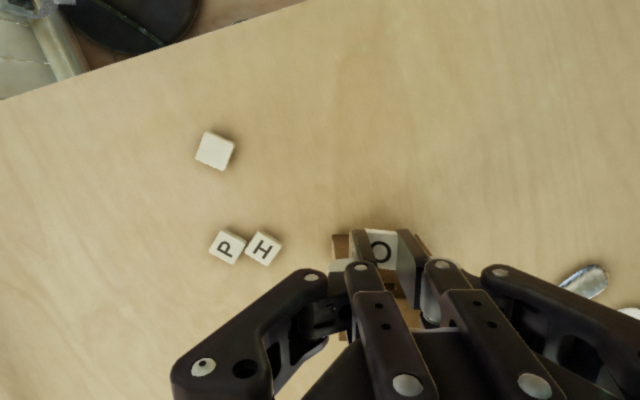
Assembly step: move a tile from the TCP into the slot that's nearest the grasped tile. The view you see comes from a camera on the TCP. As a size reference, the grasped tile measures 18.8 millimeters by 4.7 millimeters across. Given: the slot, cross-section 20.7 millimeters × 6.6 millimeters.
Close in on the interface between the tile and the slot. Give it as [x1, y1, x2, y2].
[340, 200, 440, 300]
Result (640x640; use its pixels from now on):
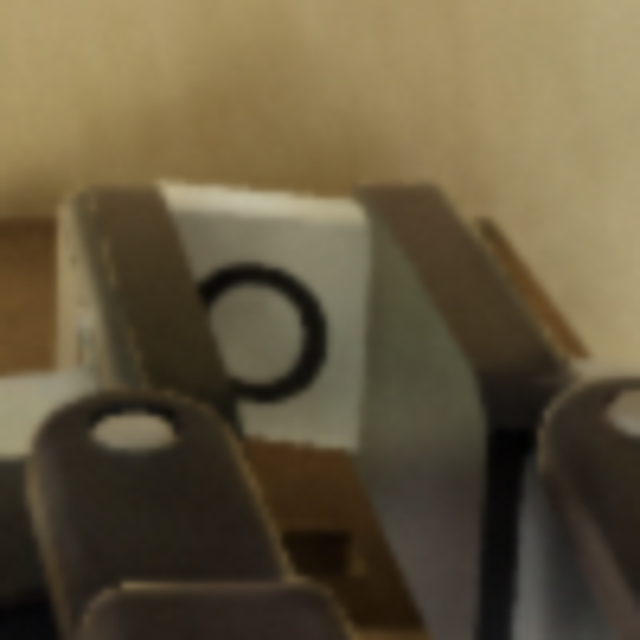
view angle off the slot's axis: 60 degrees
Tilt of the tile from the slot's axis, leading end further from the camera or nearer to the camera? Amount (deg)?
1 degree further
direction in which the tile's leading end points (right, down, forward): [0.01, 0.95, 0.30]
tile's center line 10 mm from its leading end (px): (257, 308)
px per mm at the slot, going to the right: 13.2
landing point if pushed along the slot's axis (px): (245, 524)
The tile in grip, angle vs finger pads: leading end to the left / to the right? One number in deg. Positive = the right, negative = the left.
0
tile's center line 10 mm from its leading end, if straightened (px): (259, 308)
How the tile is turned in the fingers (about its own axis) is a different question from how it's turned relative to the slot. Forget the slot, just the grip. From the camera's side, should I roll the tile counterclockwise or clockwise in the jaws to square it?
counterclockwise
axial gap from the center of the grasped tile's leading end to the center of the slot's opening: 9 mm
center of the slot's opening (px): (226, 553)
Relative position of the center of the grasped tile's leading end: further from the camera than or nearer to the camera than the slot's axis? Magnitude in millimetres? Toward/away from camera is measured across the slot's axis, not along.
5 mm further
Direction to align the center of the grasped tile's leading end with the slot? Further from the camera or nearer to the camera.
nearer
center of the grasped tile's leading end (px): (251, 426)
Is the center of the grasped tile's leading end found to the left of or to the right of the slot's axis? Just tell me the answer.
right
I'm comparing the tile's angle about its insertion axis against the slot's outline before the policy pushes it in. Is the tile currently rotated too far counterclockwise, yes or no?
No.
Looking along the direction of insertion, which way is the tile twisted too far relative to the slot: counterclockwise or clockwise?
clockwise
